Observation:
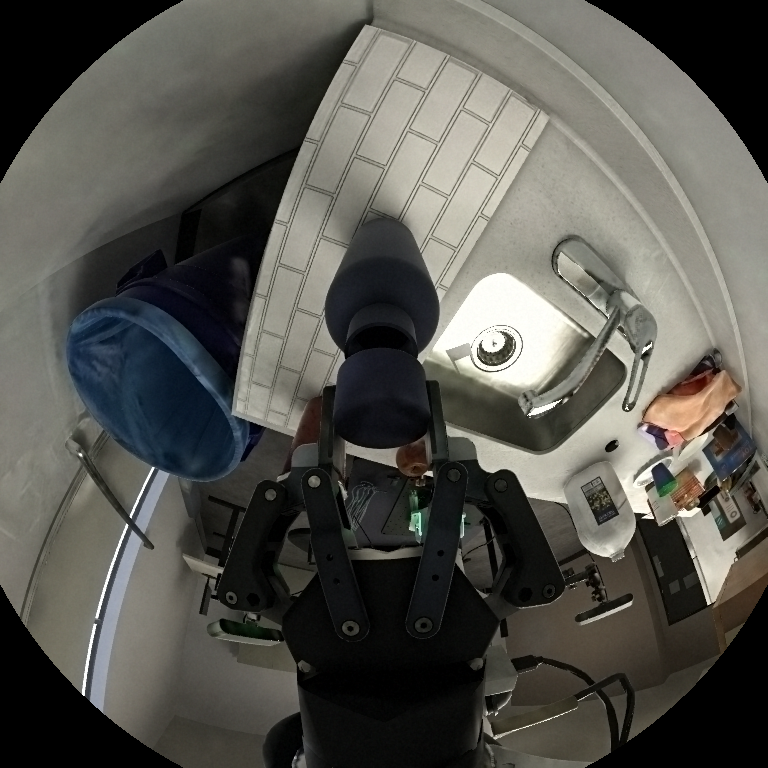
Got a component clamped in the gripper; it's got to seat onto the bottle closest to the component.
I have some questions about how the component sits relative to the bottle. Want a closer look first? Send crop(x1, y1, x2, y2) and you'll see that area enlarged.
crop(310, 310, 470, 470)
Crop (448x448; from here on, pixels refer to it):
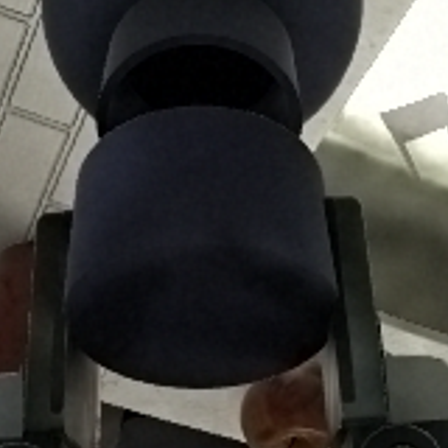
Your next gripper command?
Swing the component's back end 11° towards the camera, pivoting on its leading end. Move the component 7 mm towards the camera. Then slide it straight on.
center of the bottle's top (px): (199, 125)
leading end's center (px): (200, 192)
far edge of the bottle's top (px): (197, 205)
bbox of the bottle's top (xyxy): [95, 34, 301, 204]
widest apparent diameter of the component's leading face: 247 px
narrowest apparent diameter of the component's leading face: 162 px
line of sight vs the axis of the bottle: 34°
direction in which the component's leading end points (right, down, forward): [-0.02, -0.77, 0.64]
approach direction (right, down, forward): [0.01, -0.64, 0.77]
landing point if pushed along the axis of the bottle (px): (200, 157)
